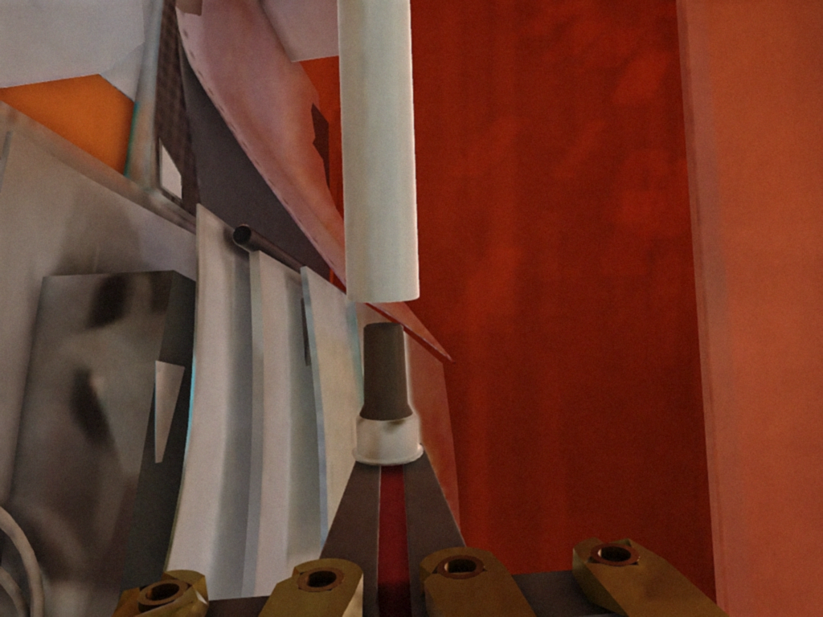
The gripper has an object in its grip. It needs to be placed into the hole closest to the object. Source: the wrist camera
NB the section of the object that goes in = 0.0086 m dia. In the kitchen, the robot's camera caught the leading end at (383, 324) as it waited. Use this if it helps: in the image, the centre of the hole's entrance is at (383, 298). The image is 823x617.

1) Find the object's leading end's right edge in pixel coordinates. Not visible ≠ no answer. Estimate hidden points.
(403, 323)

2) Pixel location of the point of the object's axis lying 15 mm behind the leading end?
(385, 395)

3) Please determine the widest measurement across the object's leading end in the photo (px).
40

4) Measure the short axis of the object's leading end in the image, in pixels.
6

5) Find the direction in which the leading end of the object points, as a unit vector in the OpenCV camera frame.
[-0.03, -0.99, -0.12]

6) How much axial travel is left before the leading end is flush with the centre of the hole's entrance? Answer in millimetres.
5.3 mm

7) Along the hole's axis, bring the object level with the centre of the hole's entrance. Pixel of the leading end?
(382, 299)

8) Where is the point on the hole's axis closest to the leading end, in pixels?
(384, 323)

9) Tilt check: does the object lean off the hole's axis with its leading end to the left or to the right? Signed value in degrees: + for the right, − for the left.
0

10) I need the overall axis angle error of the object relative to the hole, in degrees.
0
